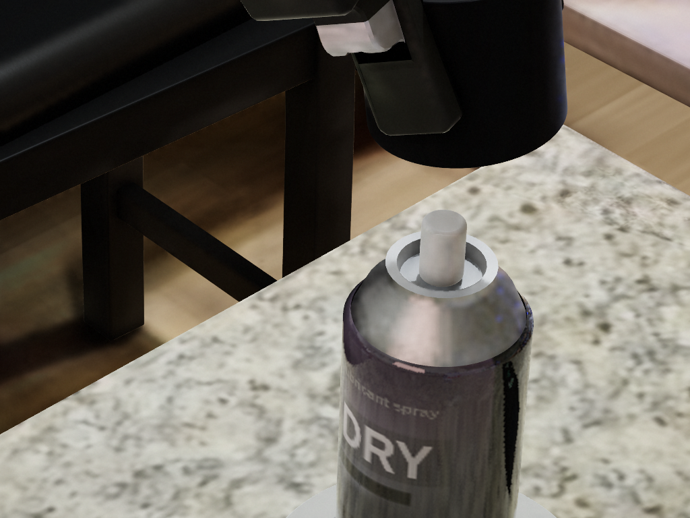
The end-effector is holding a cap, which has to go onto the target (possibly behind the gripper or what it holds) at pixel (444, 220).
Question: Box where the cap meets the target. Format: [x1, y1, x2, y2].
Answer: [290, 0, 610, 320]
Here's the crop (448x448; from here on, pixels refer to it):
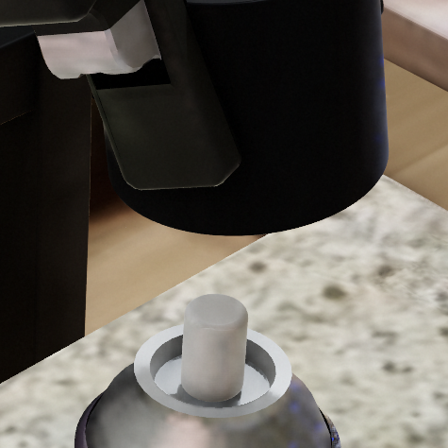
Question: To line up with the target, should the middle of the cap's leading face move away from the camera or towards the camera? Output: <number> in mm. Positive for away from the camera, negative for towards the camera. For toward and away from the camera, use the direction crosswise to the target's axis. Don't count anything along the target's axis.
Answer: -3
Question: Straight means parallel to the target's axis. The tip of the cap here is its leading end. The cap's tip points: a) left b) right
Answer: b
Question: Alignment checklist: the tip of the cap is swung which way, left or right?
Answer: right
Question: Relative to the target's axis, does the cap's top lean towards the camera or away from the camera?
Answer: away
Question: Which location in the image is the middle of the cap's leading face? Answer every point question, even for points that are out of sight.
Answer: [248, 159]
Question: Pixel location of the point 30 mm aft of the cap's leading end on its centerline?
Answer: [236, 16]
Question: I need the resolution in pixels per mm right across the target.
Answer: 5.4
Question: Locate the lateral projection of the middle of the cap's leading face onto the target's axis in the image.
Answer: [225, 166]
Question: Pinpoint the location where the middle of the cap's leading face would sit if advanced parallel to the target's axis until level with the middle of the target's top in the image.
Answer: [238, 301]
